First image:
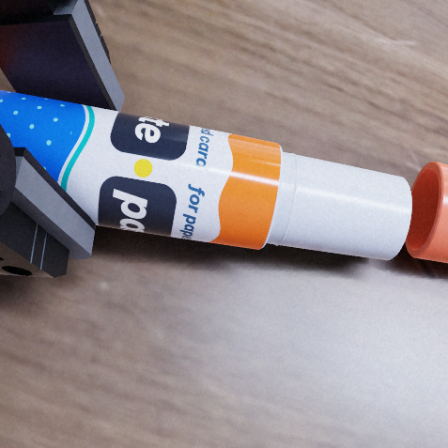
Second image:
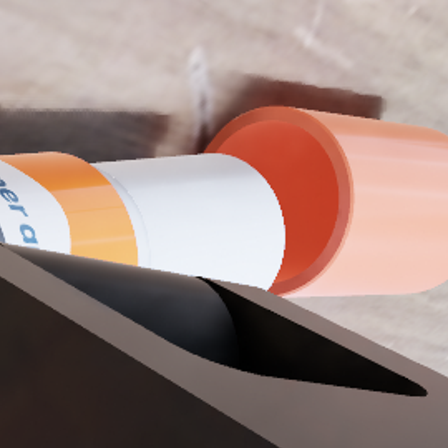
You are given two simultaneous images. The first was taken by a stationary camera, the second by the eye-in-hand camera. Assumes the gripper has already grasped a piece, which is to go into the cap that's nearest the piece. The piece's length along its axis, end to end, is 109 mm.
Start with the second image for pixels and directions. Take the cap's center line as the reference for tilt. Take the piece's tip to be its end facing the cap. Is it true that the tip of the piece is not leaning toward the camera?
Yes
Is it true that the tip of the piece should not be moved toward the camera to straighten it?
No
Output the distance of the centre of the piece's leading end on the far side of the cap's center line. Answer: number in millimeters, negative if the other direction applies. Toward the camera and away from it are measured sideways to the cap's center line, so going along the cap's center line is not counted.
2
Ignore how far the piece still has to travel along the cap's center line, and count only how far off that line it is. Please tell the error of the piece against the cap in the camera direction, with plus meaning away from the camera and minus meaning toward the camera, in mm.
+2 mm
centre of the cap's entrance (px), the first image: [421, 208]
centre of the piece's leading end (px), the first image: [393, 218]
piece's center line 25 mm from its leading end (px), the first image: [295, 201]
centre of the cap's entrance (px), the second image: [266, 202]
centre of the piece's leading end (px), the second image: [215, 234]
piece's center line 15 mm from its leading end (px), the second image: [144, 244]
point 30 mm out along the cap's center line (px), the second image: [119, 193]
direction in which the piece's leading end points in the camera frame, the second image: [0.73, -0.12, 0.67]
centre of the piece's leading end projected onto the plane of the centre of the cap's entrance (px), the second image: [251, 235]
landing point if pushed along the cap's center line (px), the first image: [422, 224]
